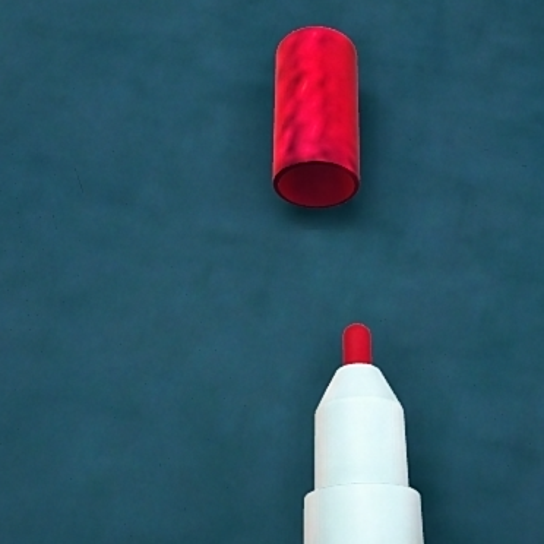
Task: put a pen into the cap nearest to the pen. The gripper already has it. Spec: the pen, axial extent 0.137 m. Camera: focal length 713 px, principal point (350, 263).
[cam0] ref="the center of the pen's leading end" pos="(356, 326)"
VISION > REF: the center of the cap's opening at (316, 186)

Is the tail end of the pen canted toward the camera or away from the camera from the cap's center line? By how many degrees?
5.2 degrees toward
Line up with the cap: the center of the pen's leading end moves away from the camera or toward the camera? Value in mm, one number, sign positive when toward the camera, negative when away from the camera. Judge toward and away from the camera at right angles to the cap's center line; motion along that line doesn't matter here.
-12.2
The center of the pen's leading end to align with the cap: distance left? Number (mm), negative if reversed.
+6.1
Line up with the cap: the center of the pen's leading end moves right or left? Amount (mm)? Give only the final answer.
6.1 mm left
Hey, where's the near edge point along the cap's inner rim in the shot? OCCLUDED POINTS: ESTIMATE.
(315, 164)
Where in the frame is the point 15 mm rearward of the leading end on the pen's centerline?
(359, 427)
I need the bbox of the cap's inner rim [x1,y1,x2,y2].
[278, 164, 354, 206]
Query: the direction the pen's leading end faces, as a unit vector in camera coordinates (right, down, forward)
[-0.03, -0.85, 0.53]
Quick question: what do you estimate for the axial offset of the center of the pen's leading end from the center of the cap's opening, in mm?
31.8
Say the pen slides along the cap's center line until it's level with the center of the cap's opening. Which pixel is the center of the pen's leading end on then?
(351, 145)
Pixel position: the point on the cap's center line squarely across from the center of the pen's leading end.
(316, 355)
